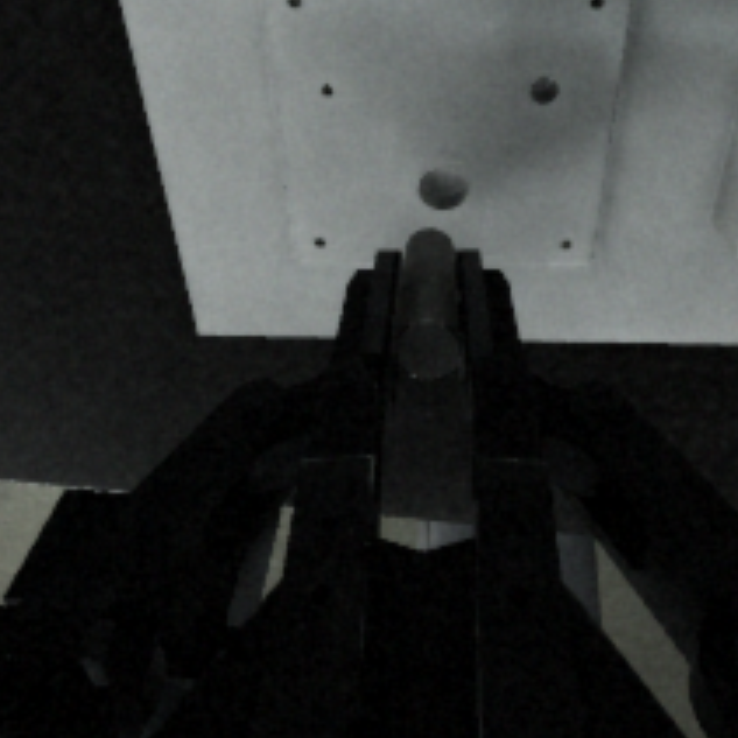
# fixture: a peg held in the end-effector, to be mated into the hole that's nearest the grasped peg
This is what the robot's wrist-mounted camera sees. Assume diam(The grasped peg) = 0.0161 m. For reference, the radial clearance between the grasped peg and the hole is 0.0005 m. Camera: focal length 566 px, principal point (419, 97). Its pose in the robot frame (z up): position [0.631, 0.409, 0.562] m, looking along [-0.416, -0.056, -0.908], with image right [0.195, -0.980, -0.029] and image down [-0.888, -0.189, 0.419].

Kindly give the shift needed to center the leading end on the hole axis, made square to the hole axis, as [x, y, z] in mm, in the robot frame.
[10.2, -2.5, 0.0]
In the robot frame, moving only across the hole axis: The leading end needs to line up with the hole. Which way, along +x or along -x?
+x
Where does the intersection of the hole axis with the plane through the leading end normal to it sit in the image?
(443, 226)
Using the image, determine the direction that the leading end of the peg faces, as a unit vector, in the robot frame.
[-0.21, -0.04, -0.98]
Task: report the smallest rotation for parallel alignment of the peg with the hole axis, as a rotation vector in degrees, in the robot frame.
[2, -12, 0]
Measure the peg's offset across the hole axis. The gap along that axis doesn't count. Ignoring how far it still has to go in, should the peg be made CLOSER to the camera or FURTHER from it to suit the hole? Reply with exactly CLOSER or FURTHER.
CLOSER
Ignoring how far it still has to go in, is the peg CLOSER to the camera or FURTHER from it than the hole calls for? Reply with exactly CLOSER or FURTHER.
FURTHER
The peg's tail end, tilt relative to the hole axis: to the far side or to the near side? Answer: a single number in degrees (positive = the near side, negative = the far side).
+12
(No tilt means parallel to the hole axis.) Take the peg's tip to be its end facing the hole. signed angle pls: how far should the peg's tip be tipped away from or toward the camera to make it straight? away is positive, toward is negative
-12°
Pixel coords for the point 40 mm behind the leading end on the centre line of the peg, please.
(427, 327)
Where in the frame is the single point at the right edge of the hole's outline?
(468, 189)
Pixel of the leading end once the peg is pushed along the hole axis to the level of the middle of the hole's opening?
(430, 211)
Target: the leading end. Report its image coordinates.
(429, 250)
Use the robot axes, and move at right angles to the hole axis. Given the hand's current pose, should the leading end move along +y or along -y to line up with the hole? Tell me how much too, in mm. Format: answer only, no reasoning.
-y, 2.5 mm
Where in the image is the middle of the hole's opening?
(443, 189)
